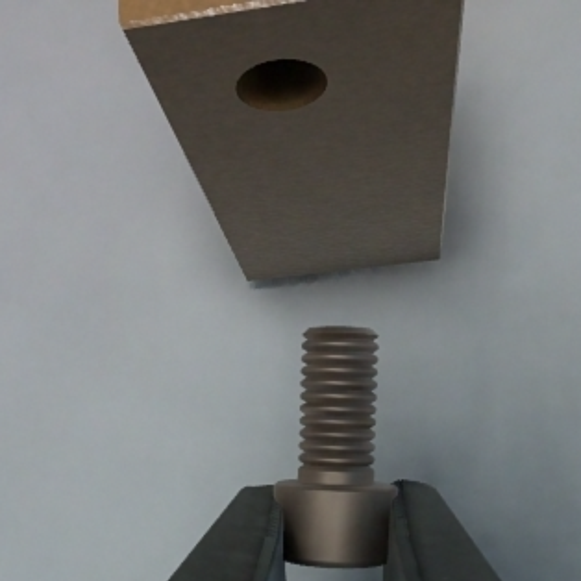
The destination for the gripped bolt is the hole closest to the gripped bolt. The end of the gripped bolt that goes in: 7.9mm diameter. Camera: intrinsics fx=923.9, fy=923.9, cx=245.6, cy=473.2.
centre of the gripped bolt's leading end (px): x=340, y=329
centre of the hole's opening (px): x=281, y=86
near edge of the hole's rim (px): x=278, y=59
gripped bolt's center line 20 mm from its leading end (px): x=334, y=521
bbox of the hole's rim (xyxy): [235, 58, 327, 111]
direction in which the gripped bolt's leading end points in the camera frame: [0.02, -1.00, -0.07]
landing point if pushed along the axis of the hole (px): x=322, y=61
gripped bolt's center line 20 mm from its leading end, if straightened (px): x=353, y=521

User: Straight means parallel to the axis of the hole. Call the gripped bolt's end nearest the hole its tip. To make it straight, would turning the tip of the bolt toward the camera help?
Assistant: No

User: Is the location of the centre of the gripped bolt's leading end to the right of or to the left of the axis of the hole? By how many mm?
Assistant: right, 4.6 mm

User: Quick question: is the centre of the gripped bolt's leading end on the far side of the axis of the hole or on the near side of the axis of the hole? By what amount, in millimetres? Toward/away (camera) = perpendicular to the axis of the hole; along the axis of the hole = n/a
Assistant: near side, 3.9 mm

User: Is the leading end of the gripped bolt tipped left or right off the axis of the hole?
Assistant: right

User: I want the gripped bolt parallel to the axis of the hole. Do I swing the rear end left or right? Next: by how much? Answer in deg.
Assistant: right, 5 degrees
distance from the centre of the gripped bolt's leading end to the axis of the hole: 6.1 mm
